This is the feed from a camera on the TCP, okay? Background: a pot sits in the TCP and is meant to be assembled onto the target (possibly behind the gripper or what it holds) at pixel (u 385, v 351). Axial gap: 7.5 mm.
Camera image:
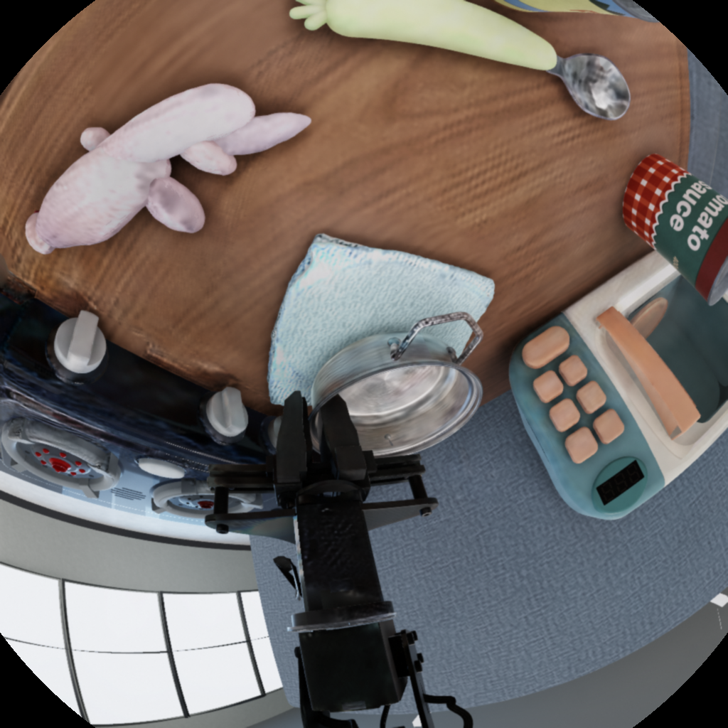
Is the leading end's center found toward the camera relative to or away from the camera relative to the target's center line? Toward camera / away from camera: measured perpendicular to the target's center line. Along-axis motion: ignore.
Away

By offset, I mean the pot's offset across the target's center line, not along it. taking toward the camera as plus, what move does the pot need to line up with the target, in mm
+16 mm

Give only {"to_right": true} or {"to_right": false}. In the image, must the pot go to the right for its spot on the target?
{"to_right": true}
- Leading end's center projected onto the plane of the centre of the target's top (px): [380, 370]

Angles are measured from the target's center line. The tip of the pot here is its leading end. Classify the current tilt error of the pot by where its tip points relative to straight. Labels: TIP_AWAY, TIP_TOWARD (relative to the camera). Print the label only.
TIP_AWAY
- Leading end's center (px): [384, 379]

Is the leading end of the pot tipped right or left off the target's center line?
Right

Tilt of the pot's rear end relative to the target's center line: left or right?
Left
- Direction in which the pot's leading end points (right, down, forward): [-0.19, -0.75, 0.63]
